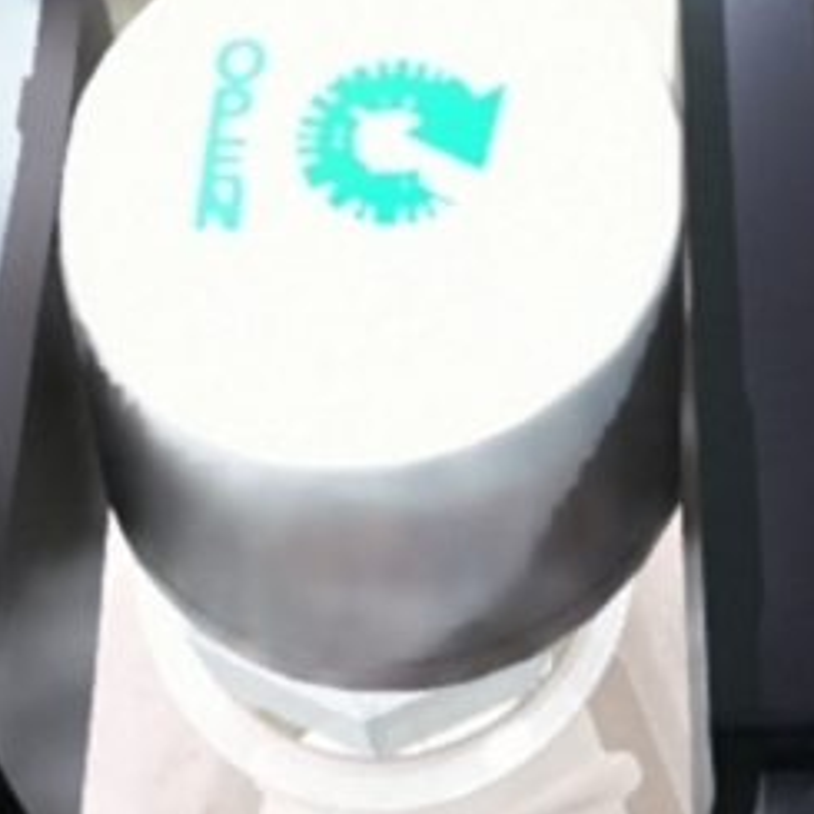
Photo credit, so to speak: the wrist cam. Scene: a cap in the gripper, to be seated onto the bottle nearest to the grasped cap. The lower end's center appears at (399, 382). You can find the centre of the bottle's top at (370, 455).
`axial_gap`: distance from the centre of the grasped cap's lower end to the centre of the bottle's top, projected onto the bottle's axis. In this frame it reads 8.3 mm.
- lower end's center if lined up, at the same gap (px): (363, 422)
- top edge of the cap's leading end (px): (407, 116)
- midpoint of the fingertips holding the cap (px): (394, 60)
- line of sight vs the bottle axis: 12°
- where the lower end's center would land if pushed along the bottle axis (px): (404, 417)
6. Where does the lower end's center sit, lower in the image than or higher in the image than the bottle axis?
higher
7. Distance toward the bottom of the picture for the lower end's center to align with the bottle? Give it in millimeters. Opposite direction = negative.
2.1
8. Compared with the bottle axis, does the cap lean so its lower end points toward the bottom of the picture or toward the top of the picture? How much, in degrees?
down, 12°
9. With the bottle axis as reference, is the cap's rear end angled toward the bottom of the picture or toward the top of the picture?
up
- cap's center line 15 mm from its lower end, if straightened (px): (389, 307)
